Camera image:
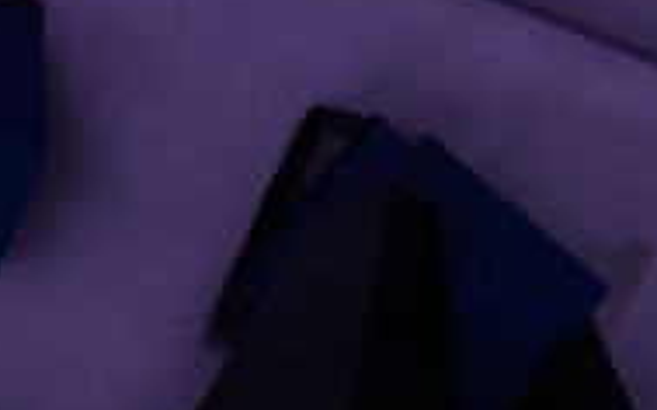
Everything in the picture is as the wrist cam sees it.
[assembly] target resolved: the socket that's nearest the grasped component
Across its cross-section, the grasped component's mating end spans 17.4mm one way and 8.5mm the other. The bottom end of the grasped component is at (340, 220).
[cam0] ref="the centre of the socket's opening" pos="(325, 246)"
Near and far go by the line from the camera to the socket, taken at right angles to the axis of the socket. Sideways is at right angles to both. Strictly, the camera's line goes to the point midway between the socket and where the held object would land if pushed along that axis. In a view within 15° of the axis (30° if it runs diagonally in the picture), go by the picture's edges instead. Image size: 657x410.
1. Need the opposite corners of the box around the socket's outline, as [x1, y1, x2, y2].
[236, 137, 402, 347]
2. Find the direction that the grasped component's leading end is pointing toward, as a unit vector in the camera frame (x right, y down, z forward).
[-0.34, -0.28, 0.90]
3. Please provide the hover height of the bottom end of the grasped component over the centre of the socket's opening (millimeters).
2.6 mm
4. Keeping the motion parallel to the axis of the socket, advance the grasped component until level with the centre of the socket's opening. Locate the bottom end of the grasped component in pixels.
(329, 208)
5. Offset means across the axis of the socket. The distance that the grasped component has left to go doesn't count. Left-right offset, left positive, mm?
-2.3 mm
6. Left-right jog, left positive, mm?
2.3 mm
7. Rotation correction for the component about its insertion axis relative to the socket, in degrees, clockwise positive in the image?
-17
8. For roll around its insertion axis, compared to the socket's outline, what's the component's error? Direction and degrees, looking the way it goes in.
Clockwise 17°
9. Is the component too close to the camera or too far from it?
Too close
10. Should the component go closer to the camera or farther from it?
Farther
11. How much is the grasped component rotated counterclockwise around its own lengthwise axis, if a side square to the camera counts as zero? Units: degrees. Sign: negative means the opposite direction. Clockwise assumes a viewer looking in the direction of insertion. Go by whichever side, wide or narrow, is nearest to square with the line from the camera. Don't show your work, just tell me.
7
